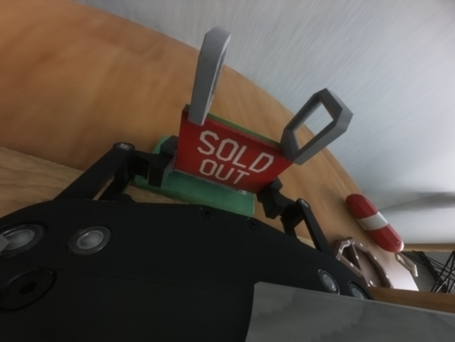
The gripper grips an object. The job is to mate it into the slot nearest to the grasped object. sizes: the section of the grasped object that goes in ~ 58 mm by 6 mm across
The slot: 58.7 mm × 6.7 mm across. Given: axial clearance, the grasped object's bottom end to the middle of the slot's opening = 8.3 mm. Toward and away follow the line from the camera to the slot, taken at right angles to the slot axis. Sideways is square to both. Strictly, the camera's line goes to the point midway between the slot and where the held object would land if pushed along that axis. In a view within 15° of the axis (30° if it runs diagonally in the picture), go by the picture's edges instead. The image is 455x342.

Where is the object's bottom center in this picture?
(218,179)
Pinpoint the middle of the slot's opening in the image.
(207,177)
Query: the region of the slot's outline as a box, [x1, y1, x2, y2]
[165, 159, 242, 193]
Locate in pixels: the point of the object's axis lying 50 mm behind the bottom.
(256,118)
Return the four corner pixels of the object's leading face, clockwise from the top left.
(177,162), (255,187), (255,194), (174,169)
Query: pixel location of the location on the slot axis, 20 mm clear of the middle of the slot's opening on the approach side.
(216,161)
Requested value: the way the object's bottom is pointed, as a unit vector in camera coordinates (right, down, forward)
[-0.36, 0.55, 0.75]
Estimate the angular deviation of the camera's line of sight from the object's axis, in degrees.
36.1°
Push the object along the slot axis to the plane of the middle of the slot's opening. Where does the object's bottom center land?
(214,184)
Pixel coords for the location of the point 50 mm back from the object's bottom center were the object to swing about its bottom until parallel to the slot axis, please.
(260,120)
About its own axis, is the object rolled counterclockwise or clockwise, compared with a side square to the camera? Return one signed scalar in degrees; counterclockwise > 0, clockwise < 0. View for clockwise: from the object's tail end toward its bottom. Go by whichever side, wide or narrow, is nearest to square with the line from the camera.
17.2
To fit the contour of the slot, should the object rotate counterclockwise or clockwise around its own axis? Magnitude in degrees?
clockwise, 0.7°
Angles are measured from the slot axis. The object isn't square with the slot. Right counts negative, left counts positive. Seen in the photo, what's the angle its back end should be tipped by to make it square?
-2.2°
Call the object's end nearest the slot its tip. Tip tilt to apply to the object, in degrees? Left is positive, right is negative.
+2.2°
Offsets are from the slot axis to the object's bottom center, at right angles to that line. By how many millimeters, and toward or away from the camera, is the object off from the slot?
1.9 mm toward the camera.
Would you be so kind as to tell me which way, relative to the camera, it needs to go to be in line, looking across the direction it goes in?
Away from the camera
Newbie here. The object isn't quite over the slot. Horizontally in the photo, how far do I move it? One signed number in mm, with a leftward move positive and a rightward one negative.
+7.3 mm
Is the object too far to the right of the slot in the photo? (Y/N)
Y
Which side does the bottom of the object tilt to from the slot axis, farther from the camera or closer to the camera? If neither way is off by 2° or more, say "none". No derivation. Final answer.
none
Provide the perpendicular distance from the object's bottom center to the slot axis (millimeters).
7.5 mm
